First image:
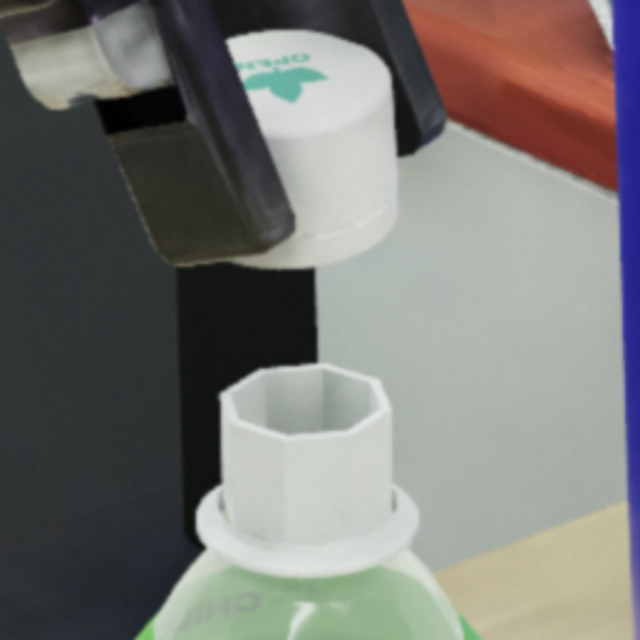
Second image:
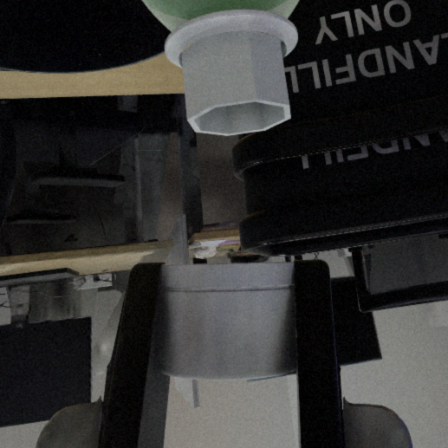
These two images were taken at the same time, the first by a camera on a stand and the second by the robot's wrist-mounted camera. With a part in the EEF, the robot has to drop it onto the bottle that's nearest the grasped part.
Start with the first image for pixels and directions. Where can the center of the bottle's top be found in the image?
[305, 401]

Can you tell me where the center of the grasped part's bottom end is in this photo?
[288, 213]

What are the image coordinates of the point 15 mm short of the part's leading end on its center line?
[284, 116]

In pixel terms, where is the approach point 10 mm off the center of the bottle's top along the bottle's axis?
[304, 337]

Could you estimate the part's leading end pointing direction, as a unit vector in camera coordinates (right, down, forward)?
[0.04, 0.83, 0.56]

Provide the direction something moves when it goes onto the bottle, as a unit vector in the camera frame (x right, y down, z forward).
[0.02, 0.89, 0.46]

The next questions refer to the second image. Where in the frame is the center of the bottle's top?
[240, 119]

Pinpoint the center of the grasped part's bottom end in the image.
[231, 262]

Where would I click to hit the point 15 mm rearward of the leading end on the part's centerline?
[231, 337]

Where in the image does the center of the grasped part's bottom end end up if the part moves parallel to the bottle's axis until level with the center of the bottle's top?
[216, 125]

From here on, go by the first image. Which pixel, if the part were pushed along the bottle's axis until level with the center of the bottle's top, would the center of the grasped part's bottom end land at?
[291, 419]

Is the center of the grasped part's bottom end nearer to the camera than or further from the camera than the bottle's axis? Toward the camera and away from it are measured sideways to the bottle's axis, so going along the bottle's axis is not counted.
Nearer

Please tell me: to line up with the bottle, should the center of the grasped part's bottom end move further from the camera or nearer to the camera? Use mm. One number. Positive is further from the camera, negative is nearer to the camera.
5.7

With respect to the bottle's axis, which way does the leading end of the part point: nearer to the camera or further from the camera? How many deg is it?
7 degrees further

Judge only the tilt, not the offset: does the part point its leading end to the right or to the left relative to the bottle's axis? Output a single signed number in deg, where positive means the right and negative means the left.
1
